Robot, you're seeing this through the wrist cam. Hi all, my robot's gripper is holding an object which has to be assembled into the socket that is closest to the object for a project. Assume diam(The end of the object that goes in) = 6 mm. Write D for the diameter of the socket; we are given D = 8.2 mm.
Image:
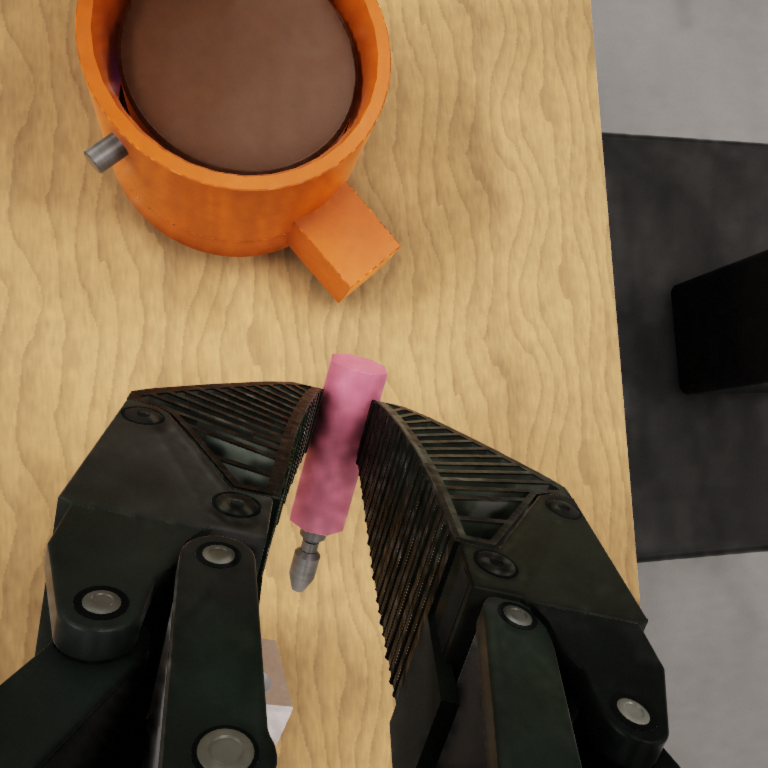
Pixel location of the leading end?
(297, 589)
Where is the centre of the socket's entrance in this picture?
(255, 680)
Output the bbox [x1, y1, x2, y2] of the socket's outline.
[239, 668, 271, 692]
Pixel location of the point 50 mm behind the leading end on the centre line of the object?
(352, 389)
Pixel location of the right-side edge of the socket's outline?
(270, 686)
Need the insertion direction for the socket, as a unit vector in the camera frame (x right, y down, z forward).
[-0.39, 0.89, 0.23]
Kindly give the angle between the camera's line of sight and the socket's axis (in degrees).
52 degrees
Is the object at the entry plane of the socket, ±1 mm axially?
No
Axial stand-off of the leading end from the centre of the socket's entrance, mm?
28.5 mm
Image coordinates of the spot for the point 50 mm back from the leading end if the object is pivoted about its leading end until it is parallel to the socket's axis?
(381, 397)
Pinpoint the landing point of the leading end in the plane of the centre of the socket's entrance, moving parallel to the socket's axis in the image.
(255, 686)
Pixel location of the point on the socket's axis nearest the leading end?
(297, 583)
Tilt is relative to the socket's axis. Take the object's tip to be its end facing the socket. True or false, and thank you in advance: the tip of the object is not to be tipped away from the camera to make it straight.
True
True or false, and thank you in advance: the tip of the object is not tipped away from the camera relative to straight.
False
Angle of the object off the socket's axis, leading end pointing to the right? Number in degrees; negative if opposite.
+7
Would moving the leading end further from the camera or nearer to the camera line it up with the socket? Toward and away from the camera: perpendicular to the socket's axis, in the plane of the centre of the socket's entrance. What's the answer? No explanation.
Further
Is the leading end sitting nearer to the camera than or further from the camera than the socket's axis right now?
Nearer
